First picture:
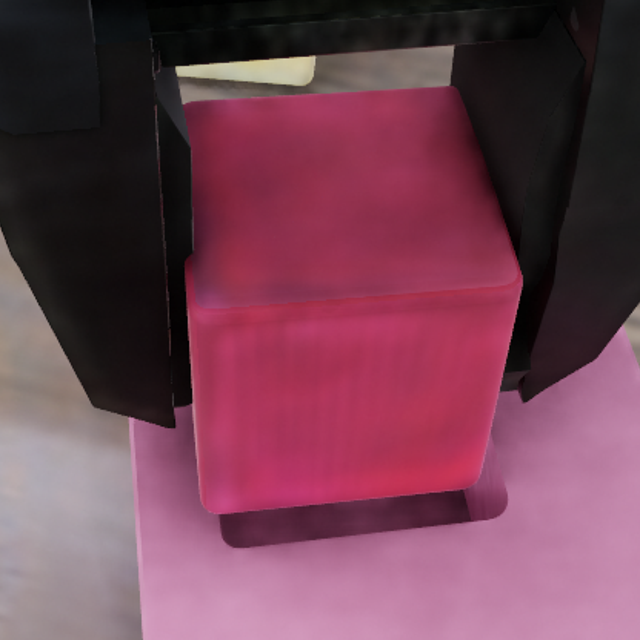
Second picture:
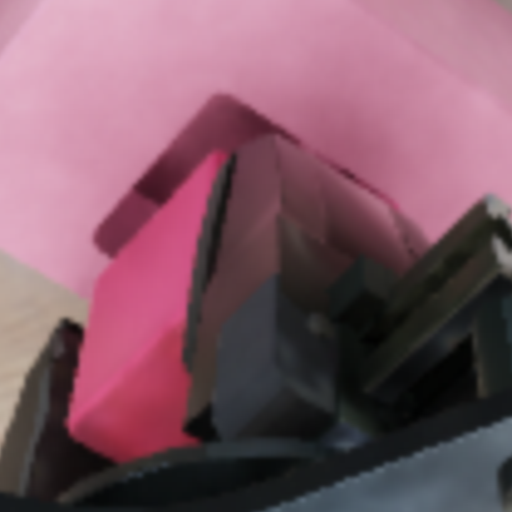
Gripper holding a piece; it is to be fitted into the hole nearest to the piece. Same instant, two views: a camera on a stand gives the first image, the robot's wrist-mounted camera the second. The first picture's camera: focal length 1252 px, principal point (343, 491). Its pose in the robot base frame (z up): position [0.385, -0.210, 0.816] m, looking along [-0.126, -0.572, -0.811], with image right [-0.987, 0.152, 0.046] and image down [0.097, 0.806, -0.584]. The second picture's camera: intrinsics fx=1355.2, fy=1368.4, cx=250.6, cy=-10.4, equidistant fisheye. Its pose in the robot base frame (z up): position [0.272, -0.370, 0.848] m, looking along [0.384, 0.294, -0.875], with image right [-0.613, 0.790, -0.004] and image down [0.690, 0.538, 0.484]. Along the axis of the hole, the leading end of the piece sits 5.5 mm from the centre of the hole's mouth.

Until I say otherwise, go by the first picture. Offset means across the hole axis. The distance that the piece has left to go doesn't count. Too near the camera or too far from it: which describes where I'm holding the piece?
Too near the camera.
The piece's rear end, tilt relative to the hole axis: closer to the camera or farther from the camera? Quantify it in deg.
Farther, 1 deg
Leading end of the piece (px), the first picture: (326, 398)
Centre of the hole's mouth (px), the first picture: (348, 417)
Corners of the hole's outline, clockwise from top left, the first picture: (197, 323), (454, 303), (514, 520), (222, 549)
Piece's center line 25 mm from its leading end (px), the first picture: (335, 224)
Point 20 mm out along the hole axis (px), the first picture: (357, 294)
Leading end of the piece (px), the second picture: (240, 272)
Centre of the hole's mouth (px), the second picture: (245, 228)
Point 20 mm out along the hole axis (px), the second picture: (244, 329)
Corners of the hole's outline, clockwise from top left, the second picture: (220, 87), (413, 213), (267, 349), (80, 240)
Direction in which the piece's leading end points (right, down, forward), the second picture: [0.02, -0.47, 0.88]
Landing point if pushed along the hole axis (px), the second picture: (241, 246)
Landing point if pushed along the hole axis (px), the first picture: (324, 429)
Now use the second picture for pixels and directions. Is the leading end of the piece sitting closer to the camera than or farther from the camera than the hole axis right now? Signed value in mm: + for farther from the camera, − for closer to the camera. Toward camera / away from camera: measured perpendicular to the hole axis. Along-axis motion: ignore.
3
